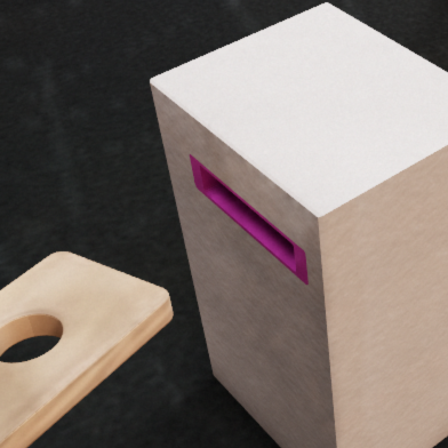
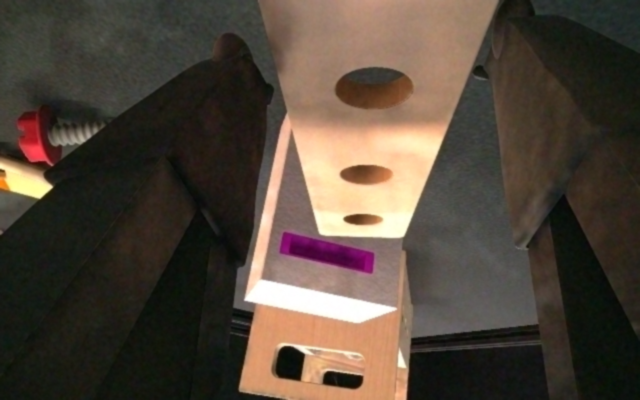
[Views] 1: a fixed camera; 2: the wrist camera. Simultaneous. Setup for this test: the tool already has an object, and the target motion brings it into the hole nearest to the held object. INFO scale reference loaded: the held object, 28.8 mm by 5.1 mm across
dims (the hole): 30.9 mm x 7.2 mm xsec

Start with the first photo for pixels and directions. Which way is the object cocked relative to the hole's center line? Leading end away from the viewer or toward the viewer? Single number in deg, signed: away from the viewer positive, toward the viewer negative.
17.5
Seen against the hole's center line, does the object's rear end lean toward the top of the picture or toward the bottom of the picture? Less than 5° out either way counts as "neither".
Down
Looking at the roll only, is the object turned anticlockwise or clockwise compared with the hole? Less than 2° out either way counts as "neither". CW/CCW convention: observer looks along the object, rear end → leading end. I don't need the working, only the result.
Anticlockwise
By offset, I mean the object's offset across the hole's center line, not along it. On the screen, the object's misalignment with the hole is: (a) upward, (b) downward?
(a) upward
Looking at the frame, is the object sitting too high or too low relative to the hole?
Too high
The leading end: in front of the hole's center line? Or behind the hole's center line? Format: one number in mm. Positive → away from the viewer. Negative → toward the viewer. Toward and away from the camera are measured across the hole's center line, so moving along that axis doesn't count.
4.6
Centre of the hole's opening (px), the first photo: (246, 216)
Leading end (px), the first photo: (118, 279)
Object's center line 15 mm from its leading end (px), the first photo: (57, 327)
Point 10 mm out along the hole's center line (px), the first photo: (201, 241)
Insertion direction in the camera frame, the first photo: [0.76, -0.45, 0.46]
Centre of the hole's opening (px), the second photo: (328, 253)
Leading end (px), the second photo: (361, 229)
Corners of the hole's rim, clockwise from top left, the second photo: (291, 235), (366, 252), (364, 270), (288, 253)
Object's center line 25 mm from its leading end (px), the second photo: (363, 207)
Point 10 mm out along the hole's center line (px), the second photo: (336, 246)
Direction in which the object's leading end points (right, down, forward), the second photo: [0.07, 0.32, 0.95]
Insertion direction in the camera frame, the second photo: [-0.27, 0.35, 0.90]
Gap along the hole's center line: 25.8 mm
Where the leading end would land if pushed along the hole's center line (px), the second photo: (338, 249)
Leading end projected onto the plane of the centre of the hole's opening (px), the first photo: (235, 216)
